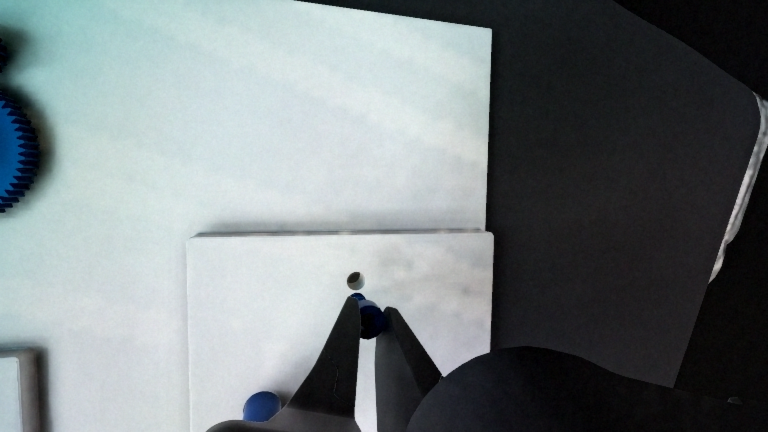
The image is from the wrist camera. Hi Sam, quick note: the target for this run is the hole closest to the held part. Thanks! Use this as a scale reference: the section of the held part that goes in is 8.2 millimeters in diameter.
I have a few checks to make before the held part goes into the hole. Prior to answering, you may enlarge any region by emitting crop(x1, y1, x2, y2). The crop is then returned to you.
crop(300, 240, 400, 340)
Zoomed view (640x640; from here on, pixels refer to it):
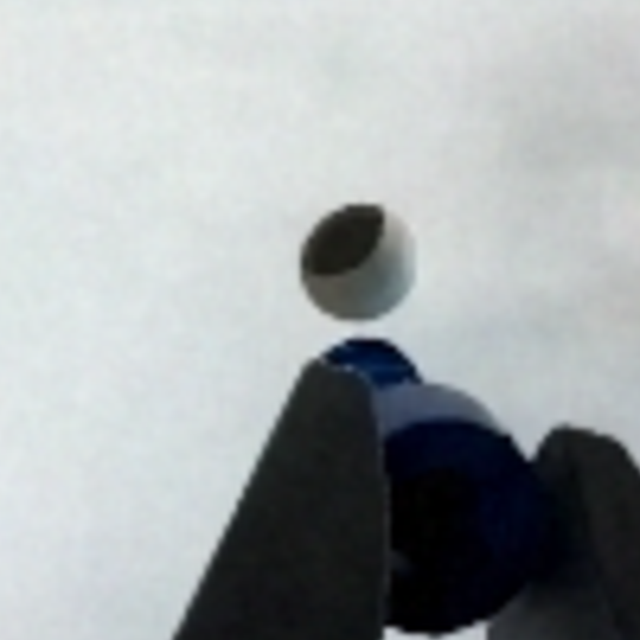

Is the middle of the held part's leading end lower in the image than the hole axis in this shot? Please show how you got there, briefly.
Leading end at (359, 393), hole at (360, 263)
Gap along the axis ≈ 17.1 mm
Pushed straight in, it lands at (318, 327)
Its miss has a component of 61.0 px down in the image
Scale that way ≈ 12.94 px/mm
Offset = 61.0 / 12.94 = 4.7 mm
So: Yes

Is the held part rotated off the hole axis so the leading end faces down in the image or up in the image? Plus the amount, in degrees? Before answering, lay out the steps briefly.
Leading end at (359, 393)
20 mm back along its center line: (410, 480)
If it were straight, that would be at (418, 490)
The difference has a component of 10.3 px up in the image
At about 16.14 px/mm, that's 10.3 / 16.14 = 0.6 mm
Its back end leans asin(0.6 / 20) = 2° that way, so its leading end points down in the image
So: Down, 2°
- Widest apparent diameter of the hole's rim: 120 px
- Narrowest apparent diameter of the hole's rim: 112 px
